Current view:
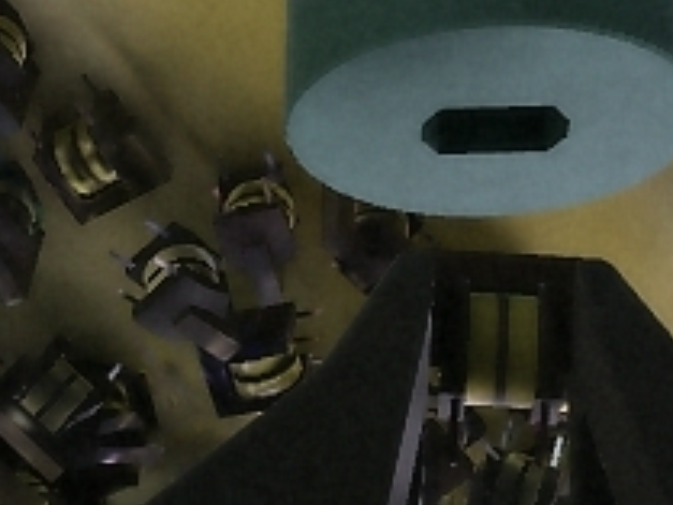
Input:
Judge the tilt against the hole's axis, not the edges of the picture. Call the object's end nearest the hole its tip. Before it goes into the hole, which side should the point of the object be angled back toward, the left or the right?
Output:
It should be angled back toward the left.
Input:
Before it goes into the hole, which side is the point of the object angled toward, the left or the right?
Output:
It's angled toward the right.
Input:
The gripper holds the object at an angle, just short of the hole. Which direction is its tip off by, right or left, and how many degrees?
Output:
Right, 5 degrees
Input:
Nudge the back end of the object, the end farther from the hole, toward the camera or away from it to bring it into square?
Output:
Toward the camera
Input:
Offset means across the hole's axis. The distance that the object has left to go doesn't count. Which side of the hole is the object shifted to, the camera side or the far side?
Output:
The camera side, 5.4 mm.
